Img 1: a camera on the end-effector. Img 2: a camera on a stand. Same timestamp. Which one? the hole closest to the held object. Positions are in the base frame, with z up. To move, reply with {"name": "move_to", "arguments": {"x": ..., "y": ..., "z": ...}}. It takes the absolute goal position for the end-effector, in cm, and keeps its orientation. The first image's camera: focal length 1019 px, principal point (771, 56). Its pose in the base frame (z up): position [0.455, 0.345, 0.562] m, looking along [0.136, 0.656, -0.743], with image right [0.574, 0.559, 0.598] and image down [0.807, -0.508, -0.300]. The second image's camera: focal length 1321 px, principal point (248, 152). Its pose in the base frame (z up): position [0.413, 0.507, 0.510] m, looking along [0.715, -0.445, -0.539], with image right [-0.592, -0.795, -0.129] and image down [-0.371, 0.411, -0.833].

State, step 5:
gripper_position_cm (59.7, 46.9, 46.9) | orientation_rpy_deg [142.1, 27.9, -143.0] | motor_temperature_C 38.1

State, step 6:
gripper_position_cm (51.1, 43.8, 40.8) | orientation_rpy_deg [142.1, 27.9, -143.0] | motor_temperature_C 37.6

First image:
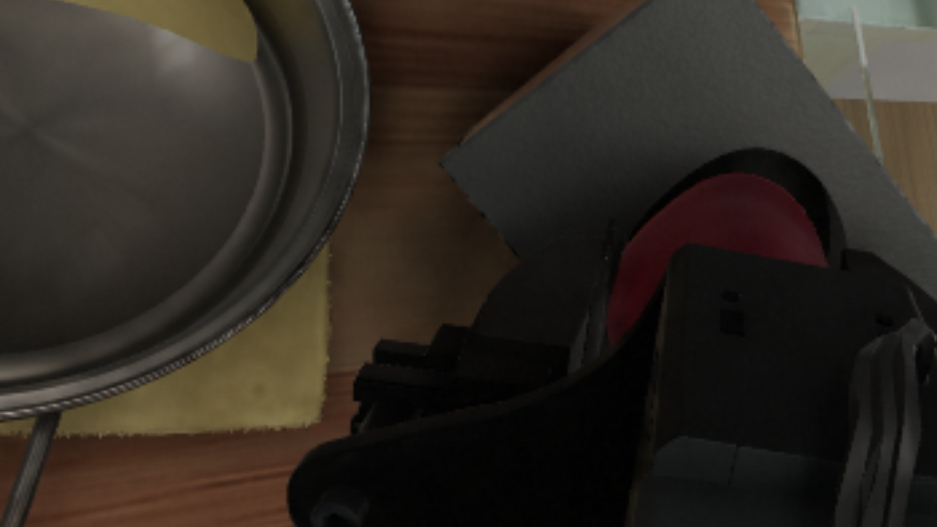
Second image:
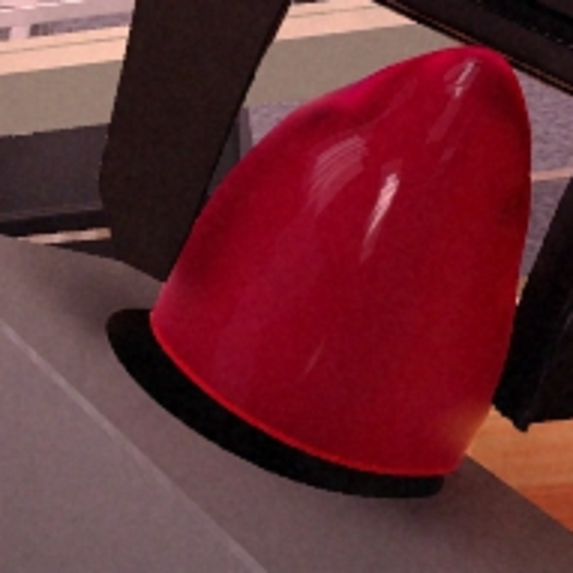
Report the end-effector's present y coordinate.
43.8
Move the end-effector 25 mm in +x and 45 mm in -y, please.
{"name": "move_to", "arguments": {"x": 53.6, "y": 39.3, "z": 40.8}}
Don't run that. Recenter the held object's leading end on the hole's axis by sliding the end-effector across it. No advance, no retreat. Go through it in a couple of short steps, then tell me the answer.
Now at (51.1, 43.8, 40.8)
Move by (-0.1, 0.3, 0.3)
x: 51.1 - 0.1 = 51.0
y: 43.8 + 0.3 = 44.1
z: 40.8 + 0.3 = 41.1
Final answer: {"name": "move_to", "arguments": {"x": 51.0, "y": 44.1, "z": 41.1}}
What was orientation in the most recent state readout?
[142.1, 27.9, -143.0]
